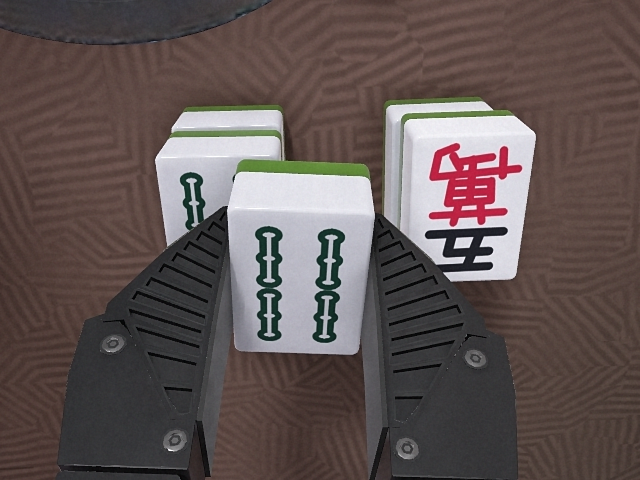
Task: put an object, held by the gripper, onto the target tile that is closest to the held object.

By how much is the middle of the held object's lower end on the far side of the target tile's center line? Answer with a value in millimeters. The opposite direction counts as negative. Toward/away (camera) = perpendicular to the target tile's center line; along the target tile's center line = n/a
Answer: -5.8
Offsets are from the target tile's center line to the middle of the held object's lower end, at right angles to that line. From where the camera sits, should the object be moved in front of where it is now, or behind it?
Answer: behind
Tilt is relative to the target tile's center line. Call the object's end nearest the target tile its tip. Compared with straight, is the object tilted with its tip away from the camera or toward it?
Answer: It's tilted with its tip toward the camera.
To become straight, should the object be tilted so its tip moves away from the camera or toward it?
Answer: It should be tilted so its tip moves away from the camera.
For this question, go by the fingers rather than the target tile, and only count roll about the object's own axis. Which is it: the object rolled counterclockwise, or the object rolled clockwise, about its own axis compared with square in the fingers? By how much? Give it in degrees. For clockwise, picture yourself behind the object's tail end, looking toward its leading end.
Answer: 1° counterclockwise
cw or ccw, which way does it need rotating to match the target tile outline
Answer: ccw
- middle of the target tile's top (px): (222, 232)
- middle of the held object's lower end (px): (301, 234)
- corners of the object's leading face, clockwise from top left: (237, 156), (369, 162), (354, 299), (243, 295)
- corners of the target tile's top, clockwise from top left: (152, 155), (278, 153), (284, 300), (173, 302)
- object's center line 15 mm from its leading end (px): (299, 265)
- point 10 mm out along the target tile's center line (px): (218, 247)
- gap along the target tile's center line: 5.3 mm
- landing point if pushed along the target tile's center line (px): (301, 226)
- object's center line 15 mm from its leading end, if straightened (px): (301, 258)
